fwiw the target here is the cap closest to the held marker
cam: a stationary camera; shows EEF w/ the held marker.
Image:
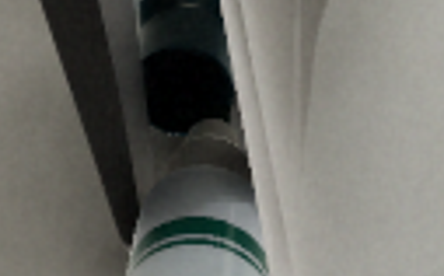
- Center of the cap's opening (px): [181, 93]
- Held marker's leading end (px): [215, 114]
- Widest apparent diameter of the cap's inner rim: 94 px
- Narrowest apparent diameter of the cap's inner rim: 79 px
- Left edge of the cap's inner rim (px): [134, 88]
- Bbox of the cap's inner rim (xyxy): [134, 52, 228, 132]
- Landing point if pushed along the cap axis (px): [216, 105]
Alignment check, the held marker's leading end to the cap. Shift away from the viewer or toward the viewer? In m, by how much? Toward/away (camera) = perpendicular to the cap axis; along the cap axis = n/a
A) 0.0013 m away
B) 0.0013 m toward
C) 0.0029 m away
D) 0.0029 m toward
B
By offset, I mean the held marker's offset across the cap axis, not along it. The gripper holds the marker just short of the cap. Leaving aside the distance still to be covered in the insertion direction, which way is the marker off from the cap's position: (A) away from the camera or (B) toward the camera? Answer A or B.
A
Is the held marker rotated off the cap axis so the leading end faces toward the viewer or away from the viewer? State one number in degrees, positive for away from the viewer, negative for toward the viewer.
2.6
